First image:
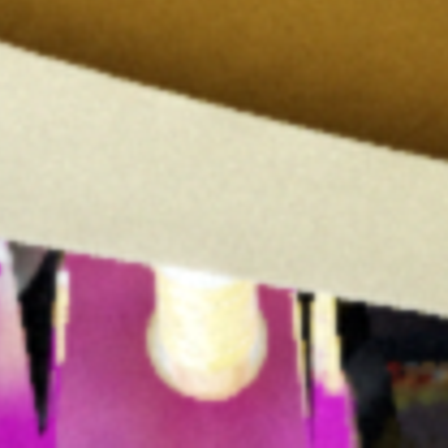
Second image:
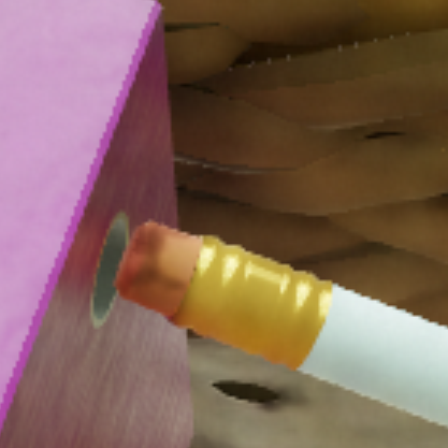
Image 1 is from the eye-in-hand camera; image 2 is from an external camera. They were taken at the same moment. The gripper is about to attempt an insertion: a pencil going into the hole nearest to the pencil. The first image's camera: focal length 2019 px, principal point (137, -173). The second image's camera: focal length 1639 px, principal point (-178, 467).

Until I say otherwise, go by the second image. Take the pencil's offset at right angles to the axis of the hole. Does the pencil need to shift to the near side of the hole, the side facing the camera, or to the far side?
far
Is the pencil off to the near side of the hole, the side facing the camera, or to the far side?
near
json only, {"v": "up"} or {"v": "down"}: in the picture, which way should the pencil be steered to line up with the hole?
{"v": "down"}
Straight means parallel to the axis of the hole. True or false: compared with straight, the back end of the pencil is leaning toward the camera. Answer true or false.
false
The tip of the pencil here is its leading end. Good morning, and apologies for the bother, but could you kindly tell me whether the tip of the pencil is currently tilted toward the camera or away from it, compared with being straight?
Toward
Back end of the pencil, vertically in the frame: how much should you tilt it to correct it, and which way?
9.3°, up
